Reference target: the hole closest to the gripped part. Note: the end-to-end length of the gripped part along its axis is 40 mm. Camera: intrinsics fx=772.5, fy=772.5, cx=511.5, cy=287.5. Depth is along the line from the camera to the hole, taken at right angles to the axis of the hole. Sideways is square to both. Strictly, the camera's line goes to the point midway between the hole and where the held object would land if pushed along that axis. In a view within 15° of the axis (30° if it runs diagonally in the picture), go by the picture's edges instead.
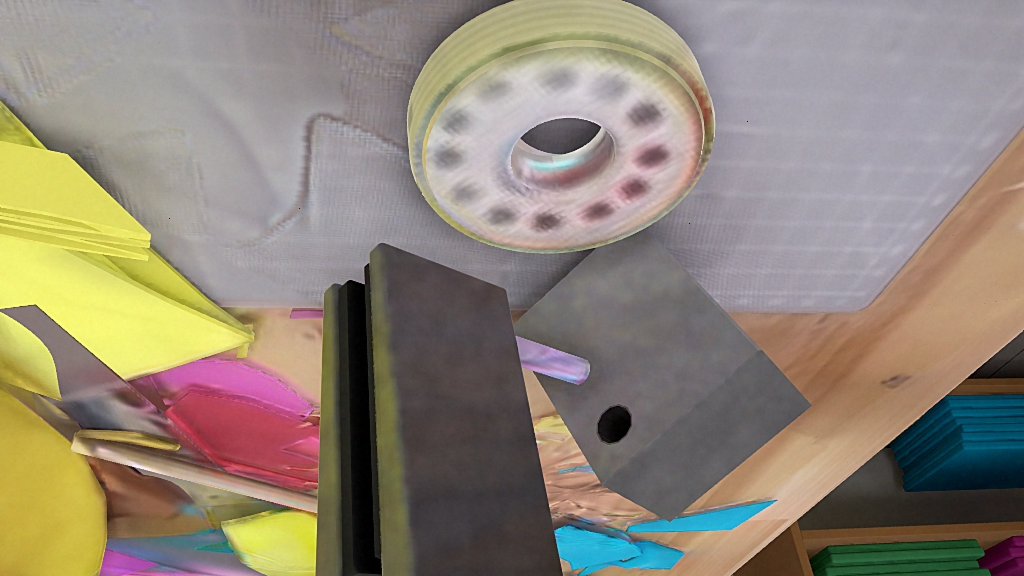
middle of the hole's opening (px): [614, 424]
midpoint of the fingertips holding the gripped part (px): [417, 293]
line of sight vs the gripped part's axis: 45°
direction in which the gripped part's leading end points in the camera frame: [0.73, 0.29, 0.62]
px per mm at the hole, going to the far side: 3.9
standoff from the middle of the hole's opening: 5.8 mm
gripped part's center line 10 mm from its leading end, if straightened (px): [557, 354]
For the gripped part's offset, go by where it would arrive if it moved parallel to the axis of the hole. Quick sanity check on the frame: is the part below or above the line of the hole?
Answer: Above
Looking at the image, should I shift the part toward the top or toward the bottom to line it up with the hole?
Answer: Shift it toward the bottom of the image.
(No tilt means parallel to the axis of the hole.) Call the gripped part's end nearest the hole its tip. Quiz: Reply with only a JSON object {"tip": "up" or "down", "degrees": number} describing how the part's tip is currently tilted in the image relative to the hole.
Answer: {"tip": "up", "degrees": 12}
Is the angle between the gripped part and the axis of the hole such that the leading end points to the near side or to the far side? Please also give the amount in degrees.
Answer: 5° to the near side
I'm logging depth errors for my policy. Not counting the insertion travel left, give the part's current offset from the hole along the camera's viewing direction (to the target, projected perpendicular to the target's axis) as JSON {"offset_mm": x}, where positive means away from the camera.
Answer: {"offset_mm": 11.1}
